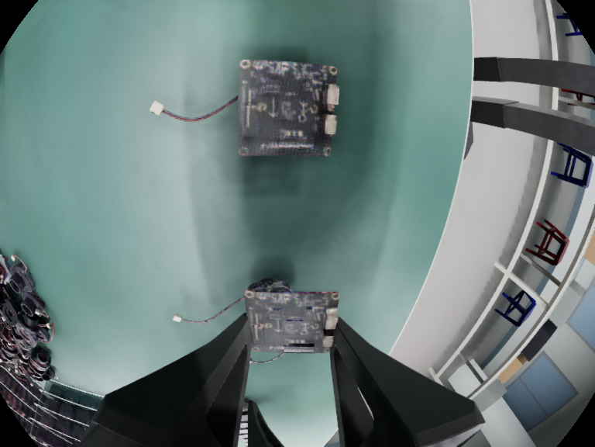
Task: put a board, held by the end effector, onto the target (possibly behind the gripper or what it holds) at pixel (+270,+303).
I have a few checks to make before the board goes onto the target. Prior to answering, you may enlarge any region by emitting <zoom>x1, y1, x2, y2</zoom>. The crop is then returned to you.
<zoom>210, 200, 400, 390</zoom>
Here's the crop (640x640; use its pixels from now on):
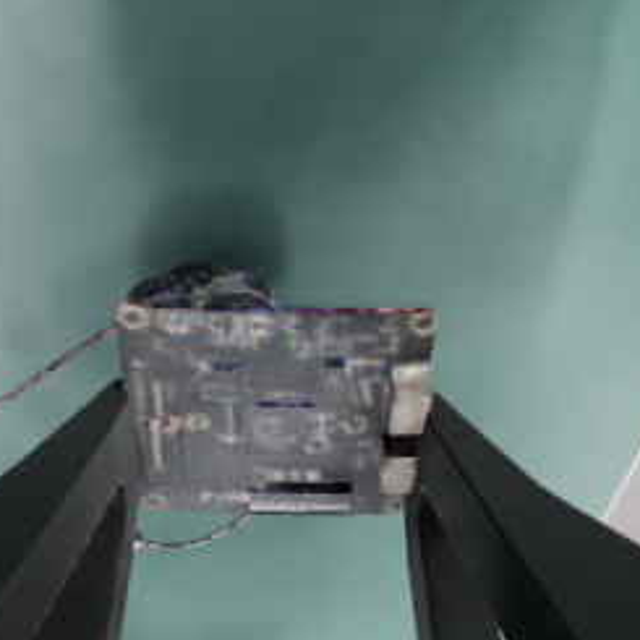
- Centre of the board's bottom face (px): (273, 416)
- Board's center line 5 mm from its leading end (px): (273, 443)
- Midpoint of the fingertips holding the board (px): (273, 419)
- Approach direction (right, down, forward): [-0.22, -0.43, 0.87]
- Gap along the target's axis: 28.2 mm
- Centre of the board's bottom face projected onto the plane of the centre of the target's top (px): (238, 281)

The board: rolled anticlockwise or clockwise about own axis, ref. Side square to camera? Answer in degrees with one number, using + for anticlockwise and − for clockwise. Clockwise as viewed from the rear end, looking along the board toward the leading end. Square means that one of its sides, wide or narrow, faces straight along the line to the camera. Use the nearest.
-1

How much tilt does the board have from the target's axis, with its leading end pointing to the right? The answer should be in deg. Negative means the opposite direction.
11

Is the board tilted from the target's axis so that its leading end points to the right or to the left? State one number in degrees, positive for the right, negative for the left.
11

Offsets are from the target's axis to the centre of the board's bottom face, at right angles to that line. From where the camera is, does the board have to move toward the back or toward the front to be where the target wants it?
back

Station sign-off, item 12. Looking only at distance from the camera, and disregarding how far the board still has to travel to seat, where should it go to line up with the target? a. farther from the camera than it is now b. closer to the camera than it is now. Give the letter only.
a

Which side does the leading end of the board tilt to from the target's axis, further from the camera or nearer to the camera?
Further

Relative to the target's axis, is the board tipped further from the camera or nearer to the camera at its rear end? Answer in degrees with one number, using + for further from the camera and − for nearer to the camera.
-7

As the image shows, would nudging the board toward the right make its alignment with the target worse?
Yes
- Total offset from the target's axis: 15.2 mm
